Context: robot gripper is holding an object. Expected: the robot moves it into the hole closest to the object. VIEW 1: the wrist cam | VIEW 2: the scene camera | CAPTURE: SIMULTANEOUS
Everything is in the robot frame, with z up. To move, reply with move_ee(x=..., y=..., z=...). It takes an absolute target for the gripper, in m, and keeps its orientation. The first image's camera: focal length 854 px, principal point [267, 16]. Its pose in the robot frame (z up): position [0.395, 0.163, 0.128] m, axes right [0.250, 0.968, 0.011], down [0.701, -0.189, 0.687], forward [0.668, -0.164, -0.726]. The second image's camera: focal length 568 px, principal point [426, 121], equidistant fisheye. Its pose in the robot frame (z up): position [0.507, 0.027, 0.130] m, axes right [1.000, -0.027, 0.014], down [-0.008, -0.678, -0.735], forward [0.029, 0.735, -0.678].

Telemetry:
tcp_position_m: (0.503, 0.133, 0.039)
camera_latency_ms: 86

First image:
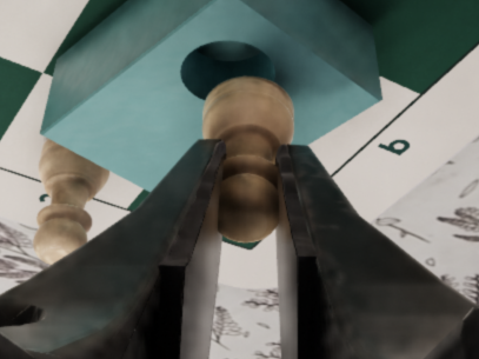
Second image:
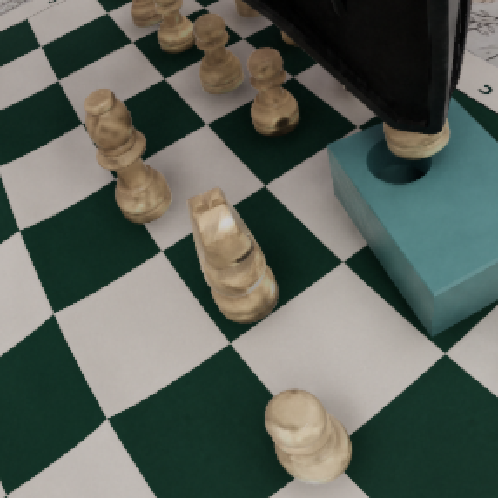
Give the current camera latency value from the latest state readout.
86 ms
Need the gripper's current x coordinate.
0.503
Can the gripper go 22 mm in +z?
move_ee(x=0.503, y=0.133, z=0.061)
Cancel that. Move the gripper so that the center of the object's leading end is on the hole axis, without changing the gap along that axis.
move_ee(x=0.498, y=0.130, z=0.039)
